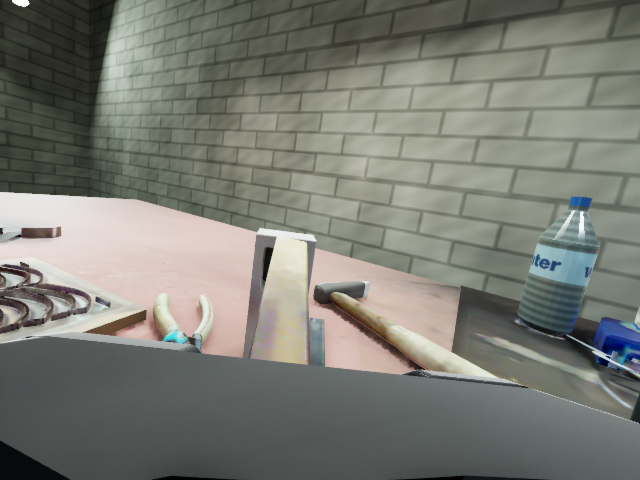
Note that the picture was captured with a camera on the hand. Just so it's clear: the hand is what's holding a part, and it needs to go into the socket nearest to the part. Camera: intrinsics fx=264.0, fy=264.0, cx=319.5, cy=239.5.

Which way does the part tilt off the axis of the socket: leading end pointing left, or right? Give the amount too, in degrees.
2 degrees right
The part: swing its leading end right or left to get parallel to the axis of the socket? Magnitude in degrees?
2 degrees left
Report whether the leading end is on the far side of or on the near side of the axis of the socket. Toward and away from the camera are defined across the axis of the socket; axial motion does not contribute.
near side
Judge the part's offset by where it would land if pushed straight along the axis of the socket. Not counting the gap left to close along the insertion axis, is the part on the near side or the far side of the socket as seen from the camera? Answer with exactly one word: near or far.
near
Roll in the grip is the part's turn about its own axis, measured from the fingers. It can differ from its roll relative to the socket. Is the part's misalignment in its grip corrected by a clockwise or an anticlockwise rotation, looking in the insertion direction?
Anticlockwise
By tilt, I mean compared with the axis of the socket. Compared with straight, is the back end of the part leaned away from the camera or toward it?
Away from the camera
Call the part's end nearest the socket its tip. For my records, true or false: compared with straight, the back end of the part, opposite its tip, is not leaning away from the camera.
False
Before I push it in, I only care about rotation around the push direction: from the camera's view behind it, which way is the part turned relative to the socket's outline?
Clockwise
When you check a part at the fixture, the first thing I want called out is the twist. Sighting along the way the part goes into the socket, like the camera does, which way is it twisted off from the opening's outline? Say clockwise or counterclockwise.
clockwise
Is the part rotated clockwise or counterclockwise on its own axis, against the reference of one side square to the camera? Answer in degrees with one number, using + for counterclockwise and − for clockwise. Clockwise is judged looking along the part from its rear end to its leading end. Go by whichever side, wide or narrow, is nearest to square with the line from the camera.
-7
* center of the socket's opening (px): [276, 270]
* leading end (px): [287, 259]
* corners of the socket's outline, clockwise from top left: [264, 246], [294, 250], [288, 293], [259, 290]
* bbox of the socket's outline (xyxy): [259, 246, 294, 293]
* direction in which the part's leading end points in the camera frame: [-0.06, -0.40, 0.92]
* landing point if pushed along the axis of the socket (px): [287, 253]
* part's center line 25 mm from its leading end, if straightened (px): [287, 268]
